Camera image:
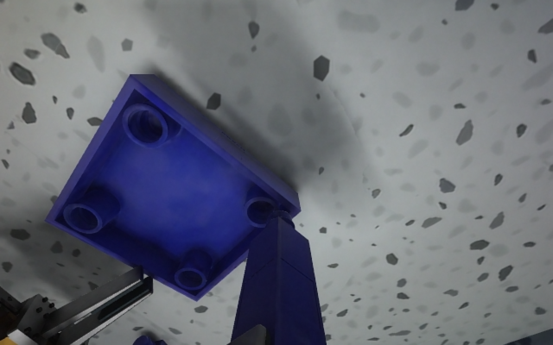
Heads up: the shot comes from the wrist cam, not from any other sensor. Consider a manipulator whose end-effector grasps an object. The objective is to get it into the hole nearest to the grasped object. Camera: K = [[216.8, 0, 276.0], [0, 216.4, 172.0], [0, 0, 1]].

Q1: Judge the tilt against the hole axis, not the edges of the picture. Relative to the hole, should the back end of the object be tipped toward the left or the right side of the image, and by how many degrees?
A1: Toward the right side, 2 degrees
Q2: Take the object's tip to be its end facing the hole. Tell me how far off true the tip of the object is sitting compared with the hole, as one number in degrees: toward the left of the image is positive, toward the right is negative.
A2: -2°
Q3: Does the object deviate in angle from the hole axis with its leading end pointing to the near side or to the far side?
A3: Far side
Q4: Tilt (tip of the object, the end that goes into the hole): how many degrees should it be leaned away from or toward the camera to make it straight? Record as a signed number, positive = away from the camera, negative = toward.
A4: -2°
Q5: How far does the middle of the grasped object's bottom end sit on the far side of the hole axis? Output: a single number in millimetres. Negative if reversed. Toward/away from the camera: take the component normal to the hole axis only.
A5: -1
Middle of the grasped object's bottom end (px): (279, 220)
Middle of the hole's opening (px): (261, 212)
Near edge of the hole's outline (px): (261, 200)
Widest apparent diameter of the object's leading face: 25 px
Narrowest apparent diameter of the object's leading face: 21 px
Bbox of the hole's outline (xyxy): [247, 200, 275, 224]
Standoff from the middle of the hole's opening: 12 mm
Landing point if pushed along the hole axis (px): (279, 212)
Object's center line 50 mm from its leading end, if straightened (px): (281, 269)
